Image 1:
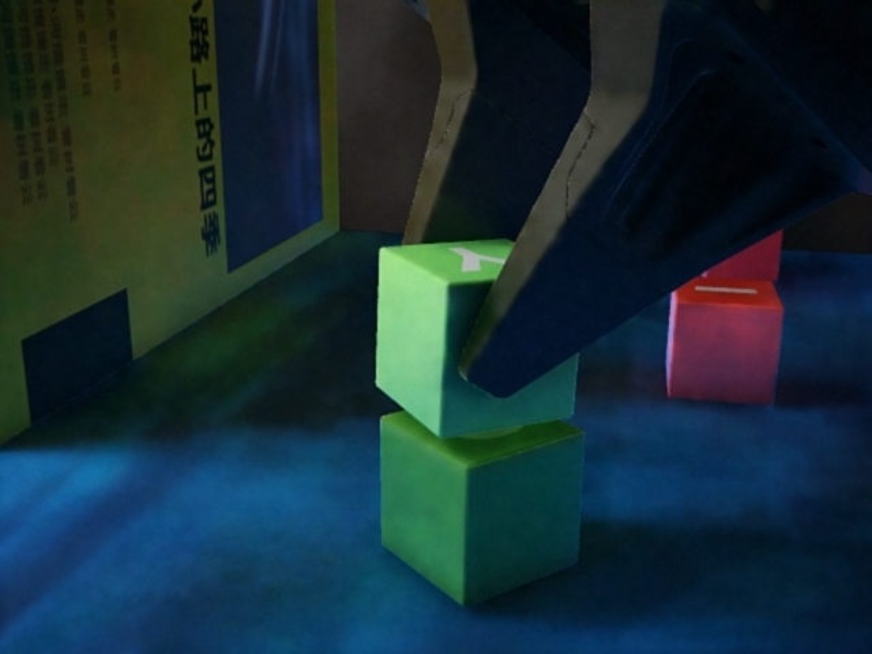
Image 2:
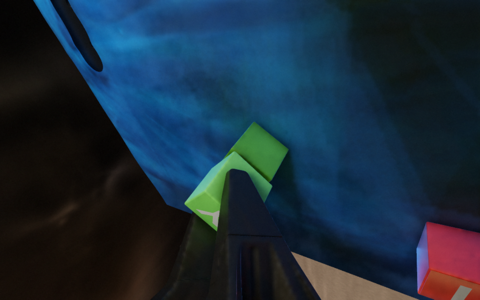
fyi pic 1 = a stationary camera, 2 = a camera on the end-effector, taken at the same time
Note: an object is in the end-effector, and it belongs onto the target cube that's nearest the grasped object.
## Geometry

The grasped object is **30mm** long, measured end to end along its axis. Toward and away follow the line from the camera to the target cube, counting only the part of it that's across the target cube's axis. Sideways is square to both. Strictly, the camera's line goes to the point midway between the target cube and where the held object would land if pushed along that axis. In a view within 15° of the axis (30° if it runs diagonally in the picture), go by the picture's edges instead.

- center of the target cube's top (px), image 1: [481, 422]
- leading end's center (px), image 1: [471, 401]
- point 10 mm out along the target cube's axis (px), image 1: [482, 375]
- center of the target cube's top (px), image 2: [241, 174]
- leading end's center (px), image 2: [240, 176]
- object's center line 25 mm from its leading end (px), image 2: [219, 209]
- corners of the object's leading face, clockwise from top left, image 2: [211, 167], [234, 150], [273, 185], [245, 197]
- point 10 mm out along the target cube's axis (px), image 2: [233, 186]
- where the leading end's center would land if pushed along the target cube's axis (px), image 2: [243, 172]
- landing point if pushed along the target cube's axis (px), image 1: [471, 417]
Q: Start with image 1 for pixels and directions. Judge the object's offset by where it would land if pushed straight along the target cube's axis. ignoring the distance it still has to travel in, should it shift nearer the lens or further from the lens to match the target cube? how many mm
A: nearer the lens, 2 mm
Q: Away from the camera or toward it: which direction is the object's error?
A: Away from the camera.
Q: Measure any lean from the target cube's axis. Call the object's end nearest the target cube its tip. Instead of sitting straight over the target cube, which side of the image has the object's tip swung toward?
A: Left
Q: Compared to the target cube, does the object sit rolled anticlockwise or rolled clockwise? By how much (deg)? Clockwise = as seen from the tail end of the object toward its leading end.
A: clockwise, 9°
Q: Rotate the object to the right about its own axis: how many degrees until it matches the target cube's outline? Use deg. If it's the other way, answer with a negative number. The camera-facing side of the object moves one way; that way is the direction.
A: 9
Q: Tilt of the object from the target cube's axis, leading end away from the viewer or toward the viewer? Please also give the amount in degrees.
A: 0°
